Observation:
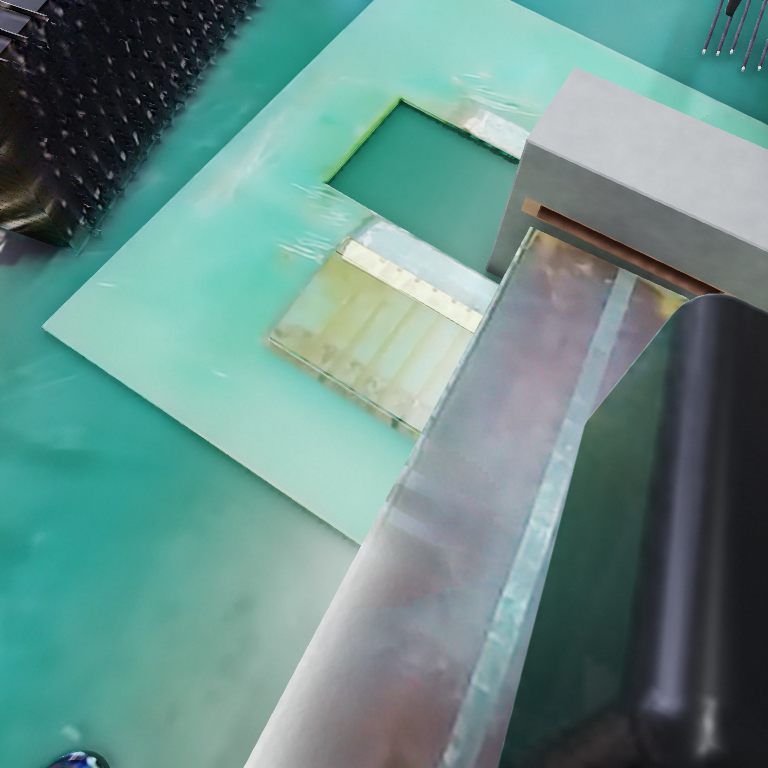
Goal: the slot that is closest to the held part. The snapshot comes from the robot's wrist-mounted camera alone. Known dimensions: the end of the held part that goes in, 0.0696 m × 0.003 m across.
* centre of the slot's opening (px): (626, 253)
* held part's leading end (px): (612, 266)
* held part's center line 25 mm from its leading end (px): (596, 308)
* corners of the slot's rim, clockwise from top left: (540, 205), (724, 292), (715, 302), (536, 216)
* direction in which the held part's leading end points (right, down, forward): [0.43, -0.71, 0.55]
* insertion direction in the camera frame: [0.51, -0.78, 0.37]
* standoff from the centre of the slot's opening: 3.0 mm
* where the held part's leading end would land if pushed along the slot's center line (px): (615, 260)

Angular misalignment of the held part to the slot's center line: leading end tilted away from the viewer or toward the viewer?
away

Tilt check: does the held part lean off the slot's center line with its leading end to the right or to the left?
left

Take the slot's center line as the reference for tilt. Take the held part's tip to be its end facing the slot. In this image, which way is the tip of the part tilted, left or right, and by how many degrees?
Left, 5 degrees

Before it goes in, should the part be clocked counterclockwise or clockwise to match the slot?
counterclockwise

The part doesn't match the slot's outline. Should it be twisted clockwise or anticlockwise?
anticlockwise

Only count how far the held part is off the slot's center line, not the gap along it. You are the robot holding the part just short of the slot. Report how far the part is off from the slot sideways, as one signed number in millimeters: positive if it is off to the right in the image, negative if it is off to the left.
-2.4 mm

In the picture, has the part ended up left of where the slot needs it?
Yes

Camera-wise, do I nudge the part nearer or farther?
nearer
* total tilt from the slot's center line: 12 degrees
